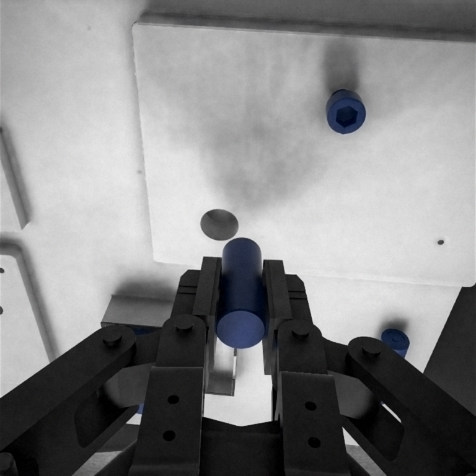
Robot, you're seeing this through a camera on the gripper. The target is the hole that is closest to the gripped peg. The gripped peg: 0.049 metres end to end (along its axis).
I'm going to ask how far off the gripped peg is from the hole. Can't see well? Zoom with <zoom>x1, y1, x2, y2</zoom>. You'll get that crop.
<zoom>120, 180, 370, 430</zoom>
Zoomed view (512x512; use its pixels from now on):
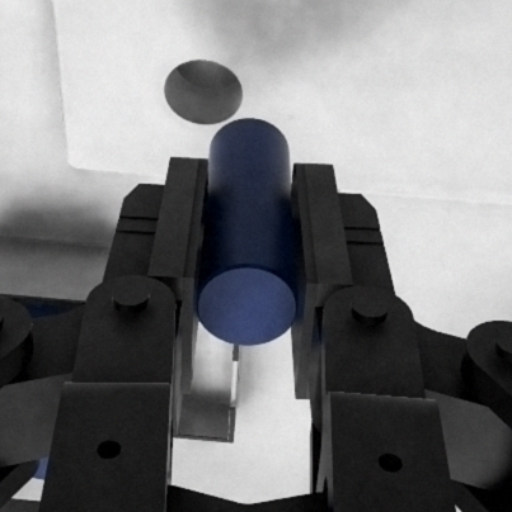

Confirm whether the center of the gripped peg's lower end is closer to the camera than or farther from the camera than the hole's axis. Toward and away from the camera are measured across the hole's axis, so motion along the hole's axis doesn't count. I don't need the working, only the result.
Farther

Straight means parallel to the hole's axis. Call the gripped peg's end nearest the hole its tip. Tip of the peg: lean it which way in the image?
Right

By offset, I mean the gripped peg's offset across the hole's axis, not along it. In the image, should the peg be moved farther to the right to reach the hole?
No

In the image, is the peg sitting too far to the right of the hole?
Yes

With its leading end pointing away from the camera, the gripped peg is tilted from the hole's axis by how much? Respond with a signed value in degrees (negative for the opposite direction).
+9.5

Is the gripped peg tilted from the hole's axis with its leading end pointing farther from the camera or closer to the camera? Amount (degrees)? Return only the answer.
Farther, 9.5°
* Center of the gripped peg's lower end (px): (249, 152)
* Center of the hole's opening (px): (203, 93)
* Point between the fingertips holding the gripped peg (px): (247, 226)
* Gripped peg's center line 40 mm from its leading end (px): (247, 272)
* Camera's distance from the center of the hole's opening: 20.1 cm
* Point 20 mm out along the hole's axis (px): (192, 150)
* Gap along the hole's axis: 16 mm
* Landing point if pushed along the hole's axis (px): (254, 105)
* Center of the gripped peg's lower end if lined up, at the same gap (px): (194, 139)
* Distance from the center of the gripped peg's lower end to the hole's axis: 11 mm
